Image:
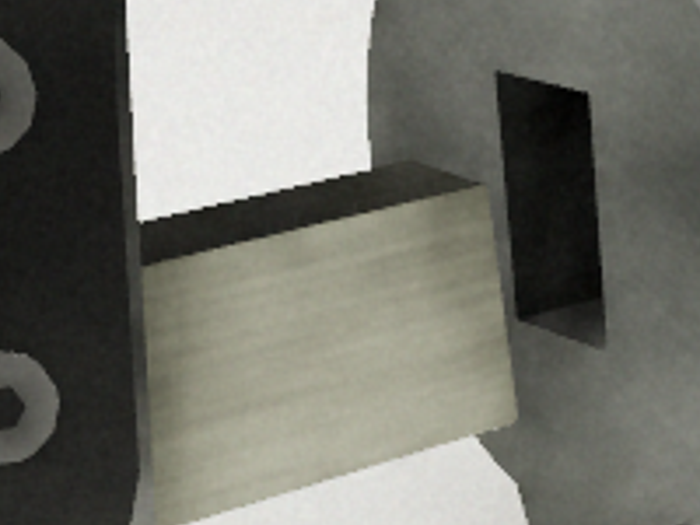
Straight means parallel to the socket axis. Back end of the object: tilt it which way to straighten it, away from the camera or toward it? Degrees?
Toward the camera, 4°
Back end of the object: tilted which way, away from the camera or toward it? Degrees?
Away from the camera, 4°
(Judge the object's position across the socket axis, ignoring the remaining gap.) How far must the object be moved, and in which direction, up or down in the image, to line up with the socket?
4 mm up
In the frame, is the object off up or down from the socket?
down
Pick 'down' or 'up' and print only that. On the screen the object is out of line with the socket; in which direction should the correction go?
up
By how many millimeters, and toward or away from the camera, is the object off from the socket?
1 mm away from the camera.
